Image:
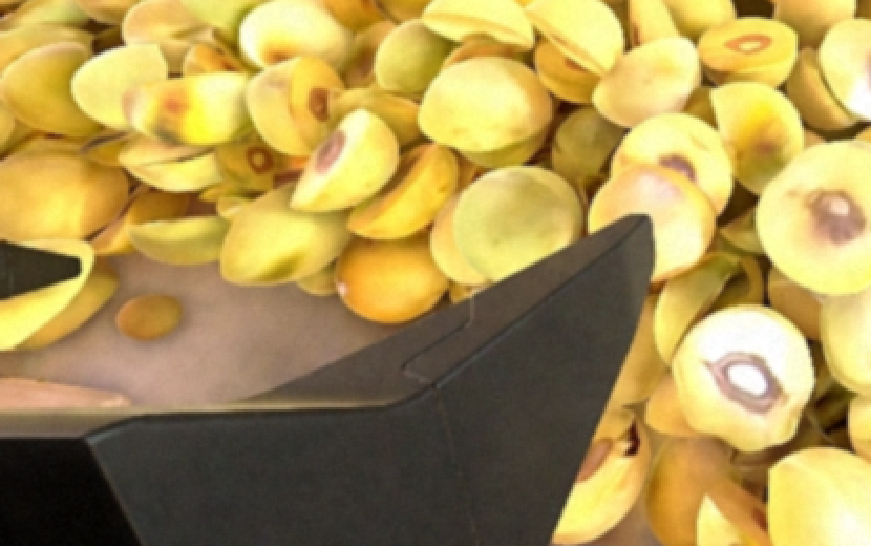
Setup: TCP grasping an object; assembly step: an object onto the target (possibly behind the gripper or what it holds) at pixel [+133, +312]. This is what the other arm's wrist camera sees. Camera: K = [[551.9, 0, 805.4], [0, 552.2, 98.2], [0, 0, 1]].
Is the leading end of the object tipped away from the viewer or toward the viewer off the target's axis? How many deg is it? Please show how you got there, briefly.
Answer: If it were straight, the object would be seen about 56° from end-on
It's seen about 70° from end-on
Its rear end leans 70 - 56 = 14° away from the viewer, so its leading end points toward the viewer
So: toward, 14 degrees
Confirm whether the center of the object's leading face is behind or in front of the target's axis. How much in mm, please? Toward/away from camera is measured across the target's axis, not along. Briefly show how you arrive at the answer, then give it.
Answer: Leading end at (40, 293), target at (133, 312)
Gap along the axis ≈ 55.7 mm
Pushed straight on, it lands at (142, 314)
Its miss has a component of 9.4 px toward the viewer
Scale that way ≈ 1.32 px/mm
Offset = 9.4 / 1.32 = 7.1 mm
So: in front, 7.1 mm
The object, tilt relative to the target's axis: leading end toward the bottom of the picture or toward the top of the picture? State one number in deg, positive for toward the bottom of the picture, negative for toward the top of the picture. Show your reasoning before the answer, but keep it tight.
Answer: Leading end at (40, 293)
10 mm back along its center line: (15, 287)
If it were straight, that would be at (18, 288)
The difference has a component of 0.3 px toward the top of the picture
At about 2.51 px/mm, that's 0.3 / 2.51 = 0.1 mm
Its rear end leans asin(0.1 / 10) = 1° that way, so its leading end points toward the bottom of the picture
So: +1
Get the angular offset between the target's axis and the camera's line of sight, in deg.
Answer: 52 degrees
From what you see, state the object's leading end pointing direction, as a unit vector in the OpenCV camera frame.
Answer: [0.27, 0.57, 0.77]
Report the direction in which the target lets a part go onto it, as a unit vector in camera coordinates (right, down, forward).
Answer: [0.03, 0.55, 0.84]
